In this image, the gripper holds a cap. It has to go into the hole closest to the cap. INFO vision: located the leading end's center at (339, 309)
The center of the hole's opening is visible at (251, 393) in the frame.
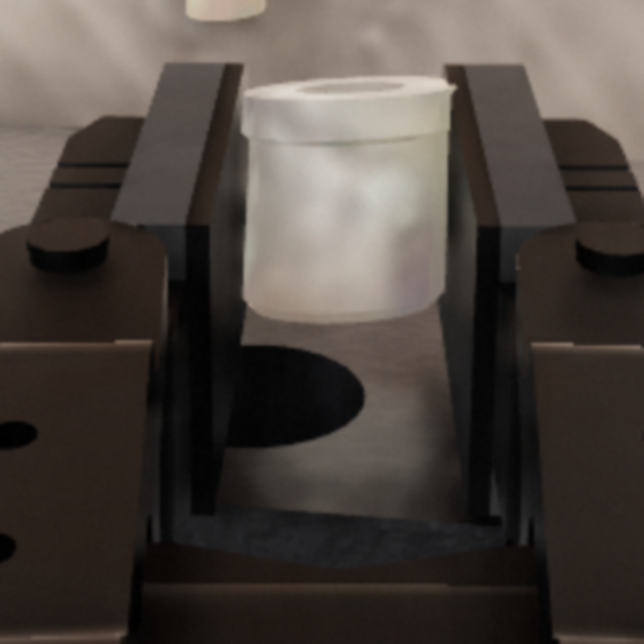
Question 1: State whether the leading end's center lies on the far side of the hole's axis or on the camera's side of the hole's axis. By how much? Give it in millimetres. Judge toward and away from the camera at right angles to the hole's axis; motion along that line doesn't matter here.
2.9 mm to the far side

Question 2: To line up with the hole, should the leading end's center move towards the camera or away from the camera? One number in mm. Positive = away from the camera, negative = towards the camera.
-2.9

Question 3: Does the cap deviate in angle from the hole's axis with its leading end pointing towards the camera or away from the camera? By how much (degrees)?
12° towards

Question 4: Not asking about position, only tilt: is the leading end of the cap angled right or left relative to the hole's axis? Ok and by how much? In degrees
1° left

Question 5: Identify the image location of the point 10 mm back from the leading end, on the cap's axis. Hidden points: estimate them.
(344, 188)

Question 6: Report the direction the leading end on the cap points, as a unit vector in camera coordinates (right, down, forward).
[-0.04, 1.00, 0.08]

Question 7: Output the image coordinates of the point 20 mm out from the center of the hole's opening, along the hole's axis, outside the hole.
(254, 160)

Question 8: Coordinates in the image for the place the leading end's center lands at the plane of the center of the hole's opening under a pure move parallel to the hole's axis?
(337, 379)

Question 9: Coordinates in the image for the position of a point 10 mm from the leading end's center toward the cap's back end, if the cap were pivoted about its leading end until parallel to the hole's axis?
(342, 194)

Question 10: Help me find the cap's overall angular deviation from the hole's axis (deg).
12
